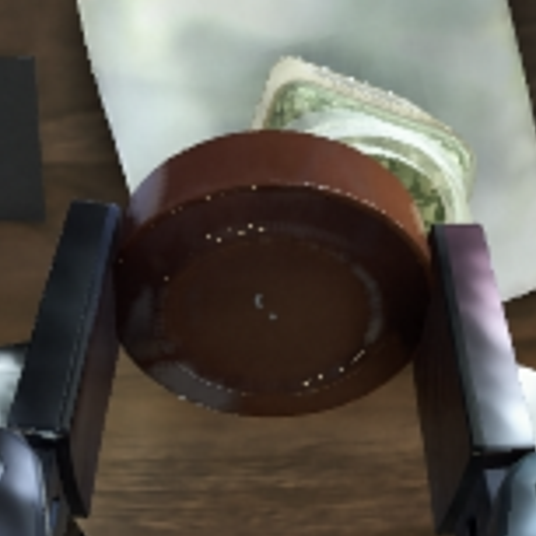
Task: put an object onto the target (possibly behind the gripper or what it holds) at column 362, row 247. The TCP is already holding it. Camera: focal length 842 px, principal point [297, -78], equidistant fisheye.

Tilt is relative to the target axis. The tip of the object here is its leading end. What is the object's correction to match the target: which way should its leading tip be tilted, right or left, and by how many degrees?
Left, 5 degrees
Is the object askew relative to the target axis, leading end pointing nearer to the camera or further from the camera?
Nearer
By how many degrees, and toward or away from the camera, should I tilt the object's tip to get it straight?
23 degrees, away from the camera.
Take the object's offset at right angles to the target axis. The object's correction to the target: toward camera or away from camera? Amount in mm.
Away from camera, 6.0 mm.
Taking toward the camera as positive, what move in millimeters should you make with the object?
-6.0 mm
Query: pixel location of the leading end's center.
[271, 259]
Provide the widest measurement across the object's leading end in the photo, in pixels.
309 px
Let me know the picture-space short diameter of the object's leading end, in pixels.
233 px
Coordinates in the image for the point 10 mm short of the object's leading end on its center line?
[272, 306]
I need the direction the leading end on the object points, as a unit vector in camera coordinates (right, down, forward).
[-0.04, -0.30, 0.95]
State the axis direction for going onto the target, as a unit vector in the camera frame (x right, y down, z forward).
[-0.04, 0.10, 0.99]
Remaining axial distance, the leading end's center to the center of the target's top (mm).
15.7 mm
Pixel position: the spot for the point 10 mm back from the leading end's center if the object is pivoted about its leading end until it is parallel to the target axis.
[272, 281]
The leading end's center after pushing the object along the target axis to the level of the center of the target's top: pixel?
[270, 231]
